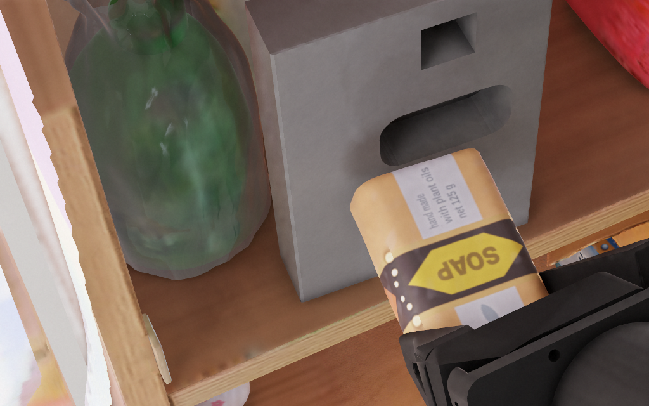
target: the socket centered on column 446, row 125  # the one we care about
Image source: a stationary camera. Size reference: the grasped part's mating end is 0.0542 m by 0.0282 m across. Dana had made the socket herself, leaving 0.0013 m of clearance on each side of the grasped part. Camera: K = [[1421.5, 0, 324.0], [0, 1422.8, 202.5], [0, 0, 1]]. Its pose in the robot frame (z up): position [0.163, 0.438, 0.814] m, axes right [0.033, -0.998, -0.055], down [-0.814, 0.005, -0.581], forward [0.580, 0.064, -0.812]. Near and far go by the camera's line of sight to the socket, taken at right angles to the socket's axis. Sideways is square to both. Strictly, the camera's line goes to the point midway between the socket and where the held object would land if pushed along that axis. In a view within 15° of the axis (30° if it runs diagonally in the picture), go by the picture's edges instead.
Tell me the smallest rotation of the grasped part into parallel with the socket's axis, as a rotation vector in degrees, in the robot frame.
[-6, 14, -1]

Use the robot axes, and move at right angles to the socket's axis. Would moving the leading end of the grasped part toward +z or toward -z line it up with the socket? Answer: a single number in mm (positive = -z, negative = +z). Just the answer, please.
-2.9

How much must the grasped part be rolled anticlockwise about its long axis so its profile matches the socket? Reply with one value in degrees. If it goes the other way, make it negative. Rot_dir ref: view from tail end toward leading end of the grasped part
5.6

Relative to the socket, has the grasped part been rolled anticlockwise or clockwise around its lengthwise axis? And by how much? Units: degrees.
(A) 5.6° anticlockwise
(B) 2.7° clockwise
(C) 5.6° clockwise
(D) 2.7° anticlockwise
C

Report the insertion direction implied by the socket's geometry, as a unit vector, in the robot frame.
[0.92, 0.39, 0.00]

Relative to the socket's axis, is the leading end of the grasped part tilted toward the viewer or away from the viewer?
Toward

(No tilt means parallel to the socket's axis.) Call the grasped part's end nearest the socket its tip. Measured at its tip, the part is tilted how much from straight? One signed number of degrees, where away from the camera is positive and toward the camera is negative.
-14.9°

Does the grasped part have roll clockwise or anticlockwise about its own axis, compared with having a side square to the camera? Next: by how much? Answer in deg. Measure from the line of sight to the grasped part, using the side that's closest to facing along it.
20.2° clockwise

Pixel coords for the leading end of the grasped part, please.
(411, 173)

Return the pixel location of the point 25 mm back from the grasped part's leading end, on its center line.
(437, 229)

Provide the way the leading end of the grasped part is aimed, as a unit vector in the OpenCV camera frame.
[-0.38, -0.87, 0.32]

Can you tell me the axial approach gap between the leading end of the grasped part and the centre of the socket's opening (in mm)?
14.1

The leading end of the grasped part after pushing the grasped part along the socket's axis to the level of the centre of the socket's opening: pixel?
(397, 146)
